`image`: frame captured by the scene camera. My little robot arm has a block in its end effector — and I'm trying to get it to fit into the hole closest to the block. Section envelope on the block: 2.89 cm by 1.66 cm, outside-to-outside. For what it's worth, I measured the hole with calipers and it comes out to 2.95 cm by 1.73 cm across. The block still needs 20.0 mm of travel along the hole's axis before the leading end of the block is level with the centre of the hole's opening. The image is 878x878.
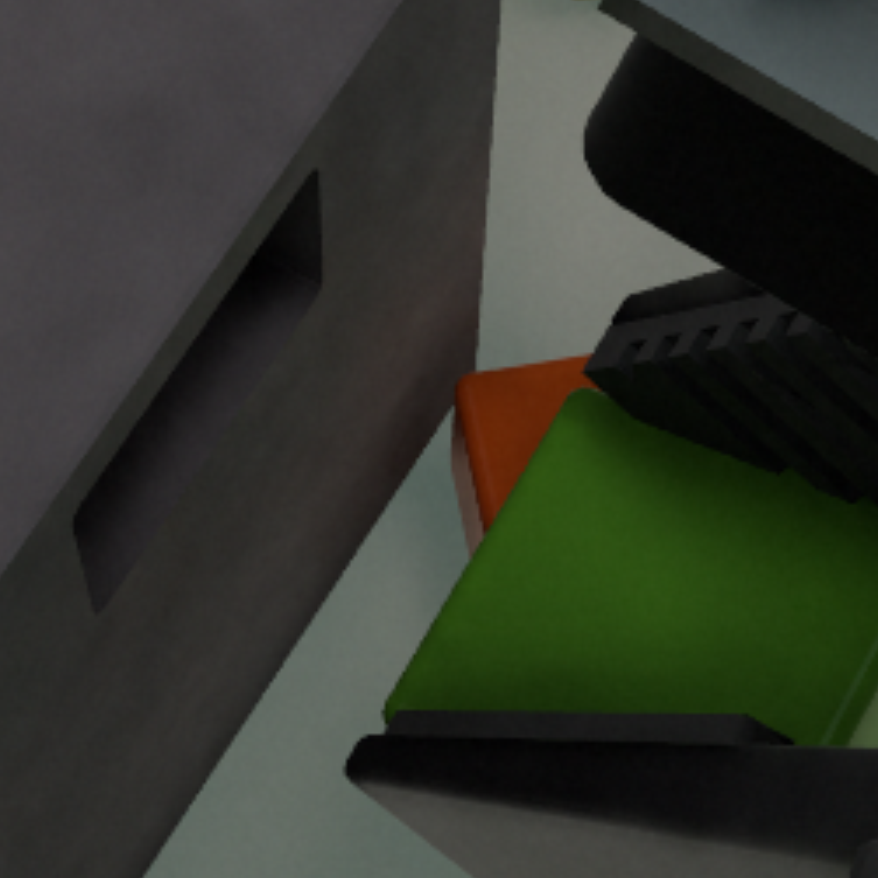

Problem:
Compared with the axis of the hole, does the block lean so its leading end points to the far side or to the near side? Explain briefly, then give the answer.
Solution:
If it were straight, the block would be seen about 81° from end-on
It's seen about 70° from end-on
Its back end leans 81 - 70 = 11° to the near side, so its leading end points to the far side
Final answer: far side
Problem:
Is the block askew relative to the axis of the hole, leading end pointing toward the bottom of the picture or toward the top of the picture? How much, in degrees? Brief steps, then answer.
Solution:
Leading end at (492, 594)
20 mm back along its center line: (748, 703)
If it were straight, that would be at (743, 731)
The difference has a component of 27.4 px toward the top of the picture
At about 14.59 px/mm, that's 27.4 / 14.59 = 1.9 mm
Its back end leans asin(1.9 / 20) = 5° that way, so its leading end points toward the bottom of the picture
Final answer: down, 5 degrees
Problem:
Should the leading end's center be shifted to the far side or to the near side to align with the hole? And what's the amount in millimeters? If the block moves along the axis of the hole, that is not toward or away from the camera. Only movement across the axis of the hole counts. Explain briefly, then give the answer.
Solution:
Leading end at (492, 594), hole at (204, 395)
Gap along the axis ≈ 20.0 mm
Pushed straight in, it lands at (253, 463)
Its miss has a component of 75.0 px to the far side
Scale that way ≈ 3.82 px/mm
Offset = 75.0 / 3.82 = 19.6 mm
Final answer: near side, 19.6 mm
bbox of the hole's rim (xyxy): [70, 160, 323, 621]
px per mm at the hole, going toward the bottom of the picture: 15.1
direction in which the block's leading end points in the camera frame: [-0.82, -0.38, 0.43]
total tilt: 12 degrees
